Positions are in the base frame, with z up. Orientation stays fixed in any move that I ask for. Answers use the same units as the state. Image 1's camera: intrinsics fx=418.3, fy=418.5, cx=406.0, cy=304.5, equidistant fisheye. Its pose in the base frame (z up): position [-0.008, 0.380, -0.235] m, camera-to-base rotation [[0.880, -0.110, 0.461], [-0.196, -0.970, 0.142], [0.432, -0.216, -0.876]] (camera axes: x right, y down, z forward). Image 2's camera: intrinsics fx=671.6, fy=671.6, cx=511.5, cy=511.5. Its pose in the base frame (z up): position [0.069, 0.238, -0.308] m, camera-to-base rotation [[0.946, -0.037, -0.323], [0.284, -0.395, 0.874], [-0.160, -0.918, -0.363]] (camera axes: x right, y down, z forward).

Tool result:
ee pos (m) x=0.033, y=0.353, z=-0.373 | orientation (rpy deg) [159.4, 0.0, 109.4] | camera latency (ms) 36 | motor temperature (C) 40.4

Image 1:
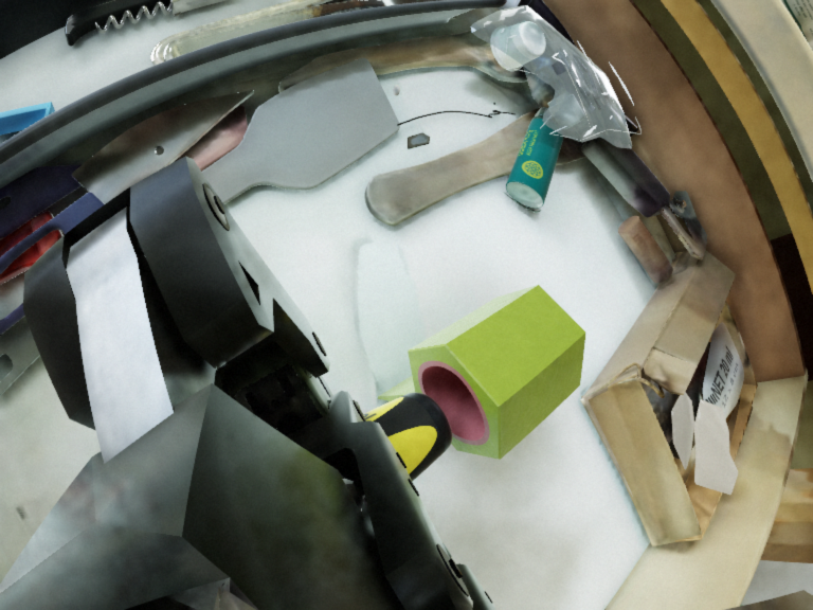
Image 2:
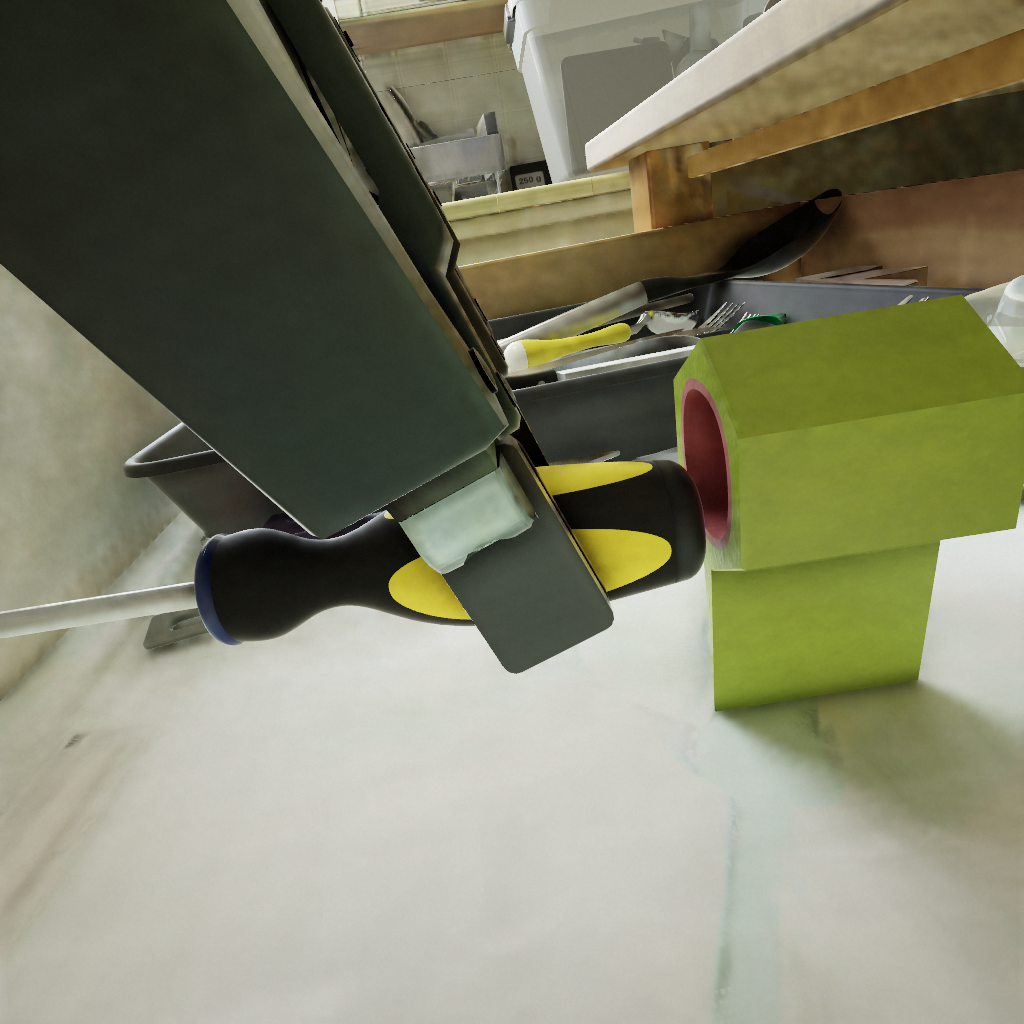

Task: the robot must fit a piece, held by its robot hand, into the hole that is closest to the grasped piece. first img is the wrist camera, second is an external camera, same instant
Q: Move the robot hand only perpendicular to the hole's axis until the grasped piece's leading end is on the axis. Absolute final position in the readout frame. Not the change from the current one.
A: x=0.032, y=0.356, z=-0.364
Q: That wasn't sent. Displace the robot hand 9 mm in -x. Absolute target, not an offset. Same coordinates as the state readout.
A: x=0.024, y=0.353, z=-0.373
